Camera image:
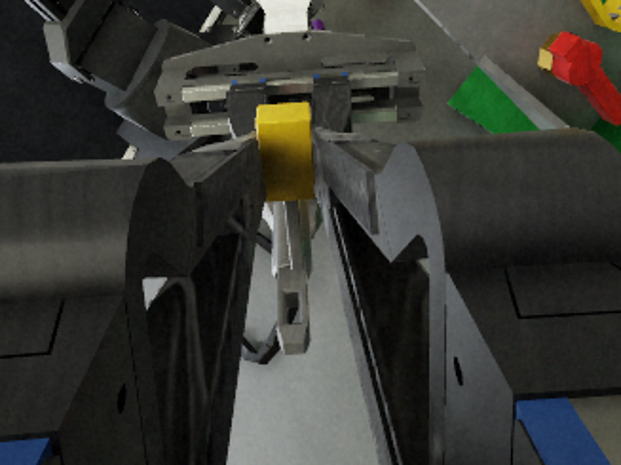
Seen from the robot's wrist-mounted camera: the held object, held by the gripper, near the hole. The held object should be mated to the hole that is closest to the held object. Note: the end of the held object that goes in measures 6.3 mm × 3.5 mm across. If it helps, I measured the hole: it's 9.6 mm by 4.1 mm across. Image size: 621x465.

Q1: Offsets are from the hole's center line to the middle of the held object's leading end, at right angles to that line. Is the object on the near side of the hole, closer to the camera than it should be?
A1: Yes
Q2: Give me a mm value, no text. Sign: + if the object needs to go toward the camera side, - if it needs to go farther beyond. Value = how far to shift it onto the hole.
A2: -2.1
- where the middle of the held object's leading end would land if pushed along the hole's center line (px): x=303, y=310
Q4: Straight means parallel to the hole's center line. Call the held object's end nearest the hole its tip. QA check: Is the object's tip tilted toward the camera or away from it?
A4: The tip is tilted 3° toward the camera.
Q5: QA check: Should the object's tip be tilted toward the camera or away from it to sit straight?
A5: The tip should be tilted 3° away from the camera.
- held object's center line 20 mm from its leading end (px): x=292, y=208
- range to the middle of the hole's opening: 15.2 cm
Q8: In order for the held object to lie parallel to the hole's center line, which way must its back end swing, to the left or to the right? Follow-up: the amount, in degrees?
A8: left, 1°
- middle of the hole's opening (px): x=292, y=305
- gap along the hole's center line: 19.4 mm
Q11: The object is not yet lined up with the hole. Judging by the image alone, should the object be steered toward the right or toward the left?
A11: Toward the left
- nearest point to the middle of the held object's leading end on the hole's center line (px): x=286, y=260
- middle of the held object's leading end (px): x=298, y=265
